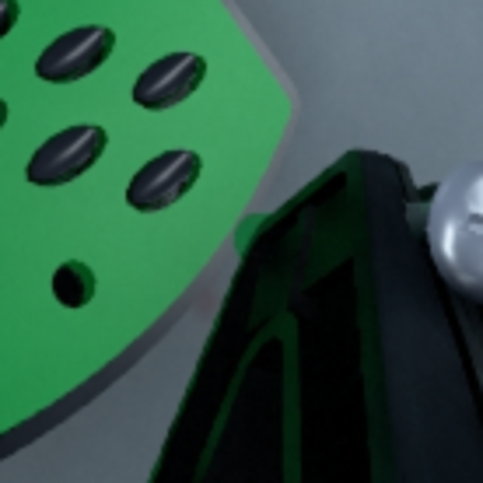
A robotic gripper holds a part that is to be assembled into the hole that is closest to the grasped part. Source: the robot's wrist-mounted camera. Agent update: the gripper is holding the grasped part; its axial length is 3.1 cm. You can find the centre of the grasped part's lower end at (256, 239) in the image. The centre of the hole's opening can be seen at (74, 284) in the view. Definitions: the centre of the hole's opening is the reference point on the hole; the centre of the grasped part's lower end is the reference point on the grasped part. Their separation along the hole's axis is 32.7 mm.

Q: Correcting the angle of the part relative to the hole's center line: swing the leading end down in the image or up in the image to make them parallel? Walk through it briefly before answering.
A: Leading end at (256, 239)
20 mm back along its center line: (398, 234)
If it were straight, that would be at (394, 178)
The difference has a component of 52.3 px down in the image
At about 16.38 px/mm, that's 52.3 / 16.38 = 3.2 mm
Its rear end leans asin(3.2 / 20) = 9° that way, so its leading end points up in the image
So: down
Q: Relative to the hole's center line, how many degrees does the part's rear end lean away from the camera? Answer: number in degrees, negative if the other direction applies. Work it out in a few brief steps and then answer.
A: Leading end at (256, 239)
20 mm back along its center line: (398, 234)
If it were straight, that would be at (394, 178)
The difference has a component of 17.0 px closer to the camera
At about 13.21 px/mm, that's 17.0 / 13.21 = 1.3 mm
Its rear end leans asin(1.3 / 20) = 4° that way, so its leading end points farther from the camera
So: -4
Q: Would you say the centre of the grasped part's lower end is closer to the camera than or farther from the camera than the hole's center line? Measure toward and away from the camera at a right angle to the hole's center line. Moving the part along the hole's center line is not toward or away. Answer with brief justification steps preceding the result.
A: Leading end at (256, 239), hole at (74, 284)
Gap along the axis ≈ 32.7 mm
Pushed straight in, it lands at (101, 307)
Its miss has a component of 16.2 px farther from the camera
Scale that way ≈ 10.37 px/mm
Offset = 16.2 / 10.37 = 1.6 mm
So: farther
